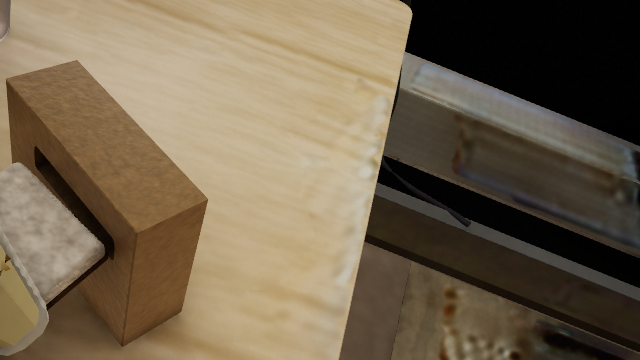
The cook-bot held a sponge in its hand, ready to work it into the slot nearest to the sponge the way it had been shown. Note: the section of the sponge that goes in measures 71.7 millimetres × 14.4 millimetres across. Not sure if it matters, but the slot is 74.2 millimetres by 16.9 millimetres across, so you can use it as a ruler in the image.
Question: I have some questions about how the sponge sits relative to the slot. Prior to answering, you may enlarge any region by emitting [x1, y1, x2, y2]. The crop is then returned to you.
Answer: [0, 80, 180, 260]
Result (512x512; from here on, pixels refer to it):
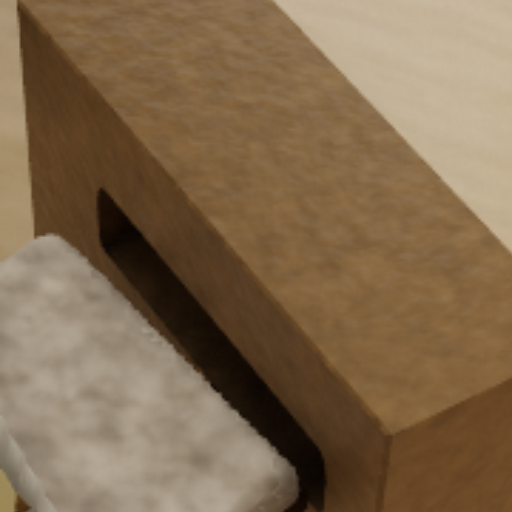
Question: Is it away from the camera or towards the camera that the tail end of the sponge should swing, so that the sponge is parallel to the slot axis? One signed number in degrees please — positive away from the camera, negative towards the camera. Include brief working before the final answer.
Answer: If it were straight, the sponge would be seen about 71° from end-on
It's seen about 86° from end-on
Its tail end leans 86 - 71 = 15° away from the camera, so its leading end points towards the camera
So: -15
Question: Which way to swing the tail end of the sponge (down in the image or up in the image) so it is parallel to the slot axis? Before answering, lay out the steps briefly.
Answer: Leading end at [184, 356]
20 mm back along its center line: [87, 433]
If it were straight, that would be at [72, 402]
The difference has a component of 34.4 px down in the image
At about 6.0 px/mm, that's 34.4 / 6.0 = 5.7 mm
Its tail end leans asin(5.7 / 20) = 17° that way, so its leading end points up in the image
So: up
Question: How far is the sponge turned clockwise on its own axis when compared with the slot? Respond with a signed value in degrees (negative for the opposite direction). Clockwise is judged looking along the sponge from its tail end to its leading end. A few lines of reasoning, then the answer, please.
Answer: Across its leading end, its midline runs from [70, 242] to [308, 478]
Matched to the slot, that would run from [68, 240] to [309, 480]
So it's rolled about 1° counterclockwise
So: -1
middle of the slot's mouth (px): [206, 345]
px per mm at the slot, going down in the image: 5.8
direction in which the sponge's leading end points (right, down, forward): [0.68, -0.64, 0.37]
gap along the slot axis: 4.3 mm
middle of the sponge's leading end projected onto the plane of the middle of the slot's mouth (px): [207, 346]
